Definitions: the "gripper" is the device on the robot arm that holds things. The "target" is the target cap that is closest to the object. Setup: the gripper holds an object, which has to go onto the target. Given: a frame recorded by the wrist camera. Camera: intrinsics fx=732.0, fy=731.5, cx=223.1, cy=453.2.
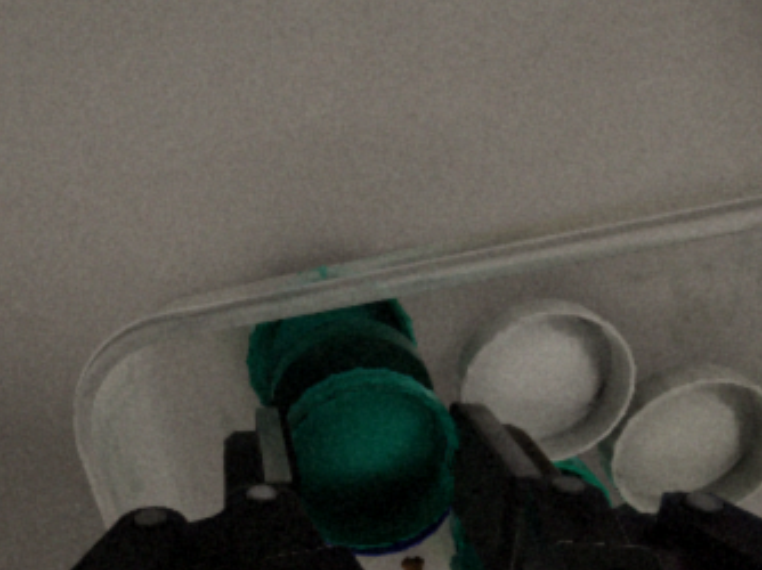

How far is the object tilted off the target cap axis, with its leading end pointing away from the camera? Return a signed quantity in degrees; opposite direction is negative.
0
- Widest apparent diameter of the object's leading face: 175 px
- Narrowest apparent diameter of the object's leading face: 152 px
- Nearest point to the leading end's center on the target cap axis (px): [353, 420]
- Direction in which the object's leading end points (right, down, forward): [0.00, -0.45, 0.89]
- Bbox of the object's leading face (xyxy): [276, 365, 449, 519]
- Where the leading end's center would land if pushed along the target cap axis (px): [360, 438]
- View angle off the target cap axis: 25°
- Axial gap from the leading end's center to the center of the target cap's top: 4.2 mm
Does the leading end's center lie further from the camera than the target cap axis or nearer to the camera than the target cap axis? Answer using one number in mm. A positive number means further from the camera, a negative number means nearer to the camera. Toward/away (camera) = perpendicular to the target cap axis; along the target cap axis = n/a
7.0
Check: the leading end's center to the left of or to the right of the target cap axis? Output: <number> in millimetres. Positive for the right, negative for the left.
0.7
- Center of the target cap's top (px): [352, 412]
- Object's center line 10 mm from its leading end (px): [369, 467]
